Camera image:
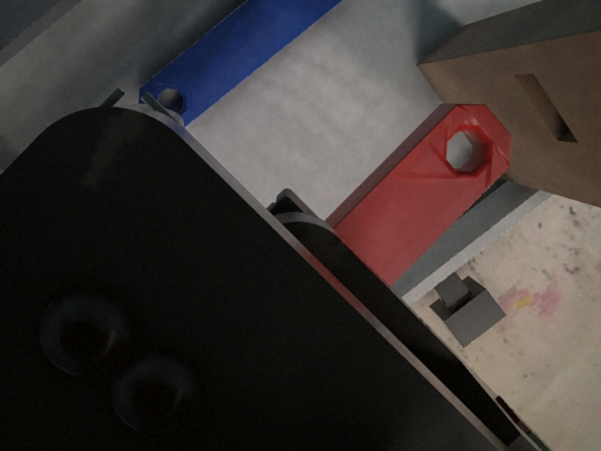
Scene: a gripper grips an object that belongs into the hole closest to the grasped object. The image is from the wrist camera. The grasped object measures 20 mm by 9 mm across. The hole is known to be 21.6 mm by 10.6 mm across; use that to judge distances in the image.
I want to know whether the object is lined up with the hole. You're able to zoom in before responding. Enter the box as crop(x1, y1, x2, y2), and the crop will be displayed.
crop(231, 0, 601, 370)
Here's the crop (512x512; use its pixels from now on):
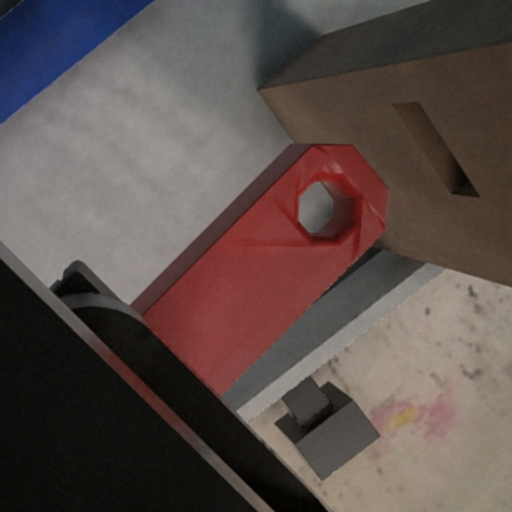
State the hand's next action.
Swing the object's back end 7° up in the image, pivoting on its leading end. Roll it 3° counterclockwise, as seen from its back end. Move the object 6 mm down in the image and 15 mm farther from the camera. Then slide it straight in.
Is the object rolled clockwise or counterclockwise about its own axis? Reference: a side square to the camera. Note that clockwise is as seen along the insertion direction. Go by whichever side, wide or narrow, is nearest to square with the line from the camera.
clockwise
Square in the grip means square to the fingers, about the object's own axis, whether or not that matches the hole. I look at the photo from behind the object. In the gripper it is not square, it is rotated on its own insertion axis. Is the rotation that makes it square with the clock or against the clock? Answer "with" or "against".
against
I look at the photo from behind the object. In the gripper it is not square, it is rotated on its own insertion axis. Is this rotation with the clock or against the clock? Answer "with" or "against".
with
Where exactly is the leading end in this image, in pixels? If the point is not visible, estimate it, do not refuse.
[358, 165]
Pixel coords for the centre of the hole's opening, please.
[435, 150]
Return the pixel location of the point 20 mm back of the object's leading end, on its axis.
[274, 249]
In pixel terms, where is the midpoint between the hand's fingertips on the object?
[45, 470]
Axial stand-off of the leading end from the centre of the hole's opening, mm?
17 mm
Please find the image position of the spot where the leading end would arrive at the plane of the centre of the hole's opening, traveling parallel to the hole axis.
[440, 101]
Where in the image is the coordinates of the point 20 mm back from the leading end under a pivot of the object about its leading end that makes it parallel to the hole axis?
[264, 239]
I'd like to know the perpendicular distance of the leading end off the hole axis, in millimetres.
16
